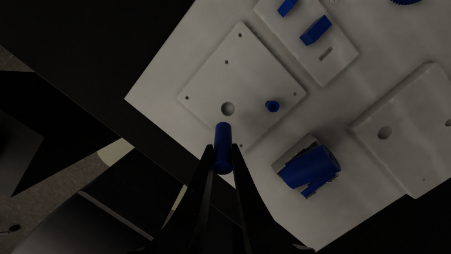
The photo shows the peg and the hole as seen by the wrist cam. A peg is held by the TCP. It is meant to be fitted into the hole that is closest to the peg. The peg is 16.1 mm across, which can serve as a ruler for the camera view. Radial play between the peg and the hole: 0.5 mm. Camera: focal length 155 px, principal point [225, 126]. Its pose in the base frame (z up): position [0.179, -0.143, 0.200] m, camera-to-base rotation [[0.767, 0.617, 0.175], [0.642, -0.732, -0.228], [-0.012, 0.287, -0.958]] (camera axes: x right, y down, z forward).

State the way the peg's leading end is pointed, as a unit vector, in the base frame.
[-0.24, 0.28, -0.93]
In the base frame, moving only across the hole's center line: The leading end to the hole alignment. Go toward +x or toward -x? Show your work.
Move to the right ≈ 4.8 mm, along [0.77, 0.64, 0.00]
Move toward the bottom of the picture ≈ -12.4 mm, along [0.64, -0.77, 0.00]
x: 4.8 × 0.77 + -12.4 × 0.64 = -4.2 mm
So: -x
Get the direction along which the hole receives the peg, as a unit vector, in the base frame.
[0.00, 0.00, -1.00]
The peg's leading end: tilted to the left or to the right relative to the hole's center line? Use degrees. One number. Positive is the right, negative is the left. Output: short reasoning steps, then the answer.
Leading end at [223, 128]
30 mm back along its center line: [222, 150]
If it were straight, that would be at [222, 138]
The difference has a component of 0.3 px to the right
At about 1.2 px/mm, that's 0.3 / 1.2 = 0.2 mm
Its tail end leans asin(0.2 / 30) = 0° that way
So: 0
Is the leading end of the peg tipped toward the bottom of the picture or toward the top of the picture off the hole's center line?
Up
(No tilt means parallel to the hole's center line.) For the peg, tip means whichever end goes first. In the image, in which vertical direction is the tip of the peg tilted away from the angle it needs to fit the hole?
Up
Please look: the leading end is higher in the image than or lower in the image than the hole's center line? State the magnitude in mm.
12.4 mm lower
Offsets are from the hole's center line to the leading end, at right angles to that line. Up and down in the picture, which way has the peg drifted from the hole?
Down
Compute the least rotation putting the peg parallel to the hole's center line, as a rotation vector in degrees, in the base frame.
[-16, -14, 0]
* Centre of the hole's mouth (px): [228, 109]
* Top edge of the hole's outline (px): [228, 101]
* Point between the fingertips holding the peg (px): [220, 146]
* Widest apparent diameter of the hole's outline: 14 px
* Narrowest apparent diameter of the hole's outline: 14 px
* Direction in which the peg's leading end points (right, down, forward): [0.00, -0.62, 0.79]
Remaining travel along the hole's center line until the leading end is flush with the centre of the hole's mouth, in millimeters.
Unclear when looking along the axis: about 27 to 47 mm. A look from the side would settle it.
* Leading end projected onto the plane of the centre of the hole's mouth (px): [224, 119]
